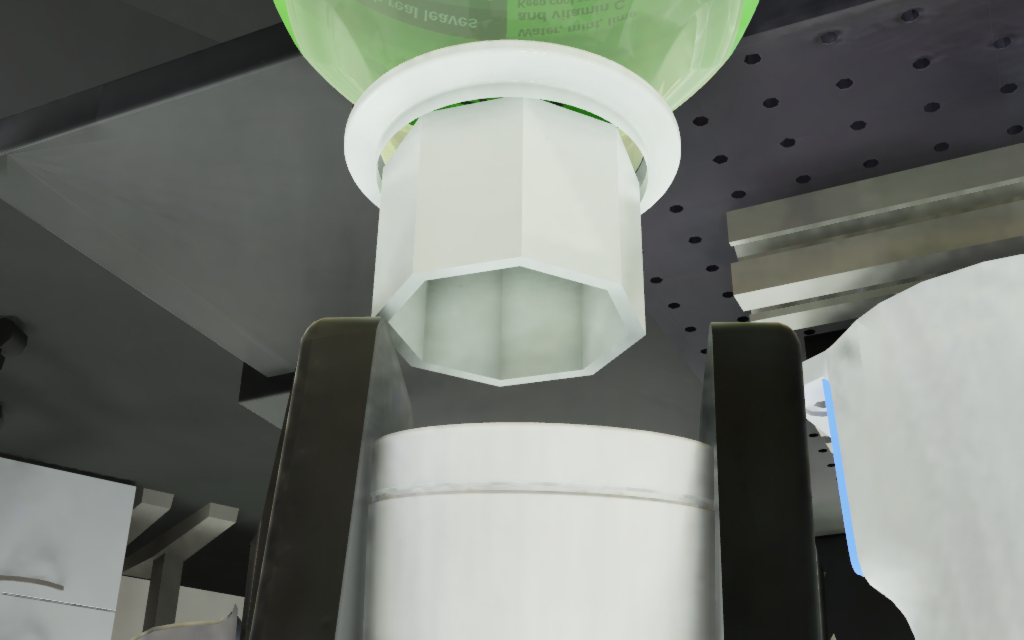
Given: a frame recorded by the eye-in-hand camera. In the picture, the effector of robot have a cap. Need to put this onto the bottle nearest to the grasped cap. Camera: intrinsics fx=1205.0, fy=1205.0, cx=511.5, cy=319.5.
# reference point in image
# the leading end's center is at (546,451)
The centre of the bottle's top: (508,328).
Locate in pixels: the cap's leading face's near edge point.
(549,417)
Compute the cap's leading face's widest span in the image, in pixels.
354
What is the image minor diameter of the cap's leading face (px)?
59
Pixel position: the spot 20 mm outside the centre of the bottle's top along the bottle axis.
(505,543)
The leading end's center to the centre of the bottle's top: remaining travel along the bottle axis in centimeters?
1.21 cm
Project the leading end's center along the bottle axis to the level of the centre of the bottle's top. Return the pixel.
(546,325)
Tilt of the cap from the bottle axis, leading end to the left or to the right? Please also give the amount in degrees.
1 deg right
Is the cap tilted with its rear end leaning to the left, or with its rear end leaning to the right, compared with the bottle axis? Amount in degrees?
1 deg left
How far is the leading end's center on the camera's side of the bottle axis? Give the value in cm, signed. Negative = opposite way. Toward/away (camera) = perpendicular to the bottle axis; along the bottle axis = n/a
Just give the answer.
0.05
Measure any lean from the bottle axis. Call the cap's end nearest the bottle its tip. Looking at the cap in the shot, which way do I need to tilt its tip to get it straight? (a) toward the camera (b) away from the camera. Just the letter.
b
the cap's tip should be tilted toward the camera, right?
no
